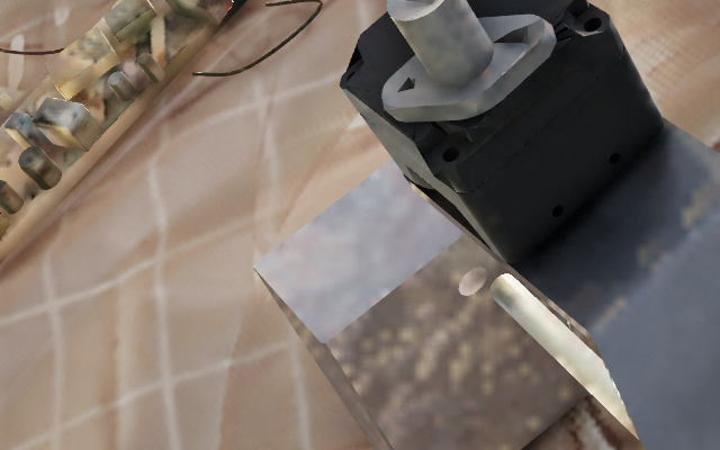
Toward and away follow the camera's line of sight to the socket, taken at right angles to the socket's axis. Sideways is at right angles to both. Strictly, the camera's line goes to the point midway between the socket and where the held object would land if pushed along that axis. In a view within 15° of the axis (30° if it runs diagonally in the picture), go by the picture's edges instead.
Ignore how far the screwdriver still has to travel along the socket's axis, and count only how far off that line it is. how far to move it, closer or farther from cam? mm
closer, 4.1 mm
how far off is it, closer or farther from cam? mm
farther, 4.1 mm
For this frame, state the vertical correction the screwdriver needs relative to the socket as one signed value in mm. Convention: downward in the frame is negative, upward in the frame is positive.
-3.3 mm
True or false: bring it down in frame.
True
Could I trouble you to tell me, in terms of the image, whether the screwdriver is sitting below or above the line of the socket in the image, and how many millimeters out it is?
Above, 3.3 mm
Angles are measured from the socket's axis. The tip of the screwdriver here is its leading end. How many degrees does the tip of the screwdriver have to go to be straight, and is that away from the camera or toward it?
2°, toward the camera
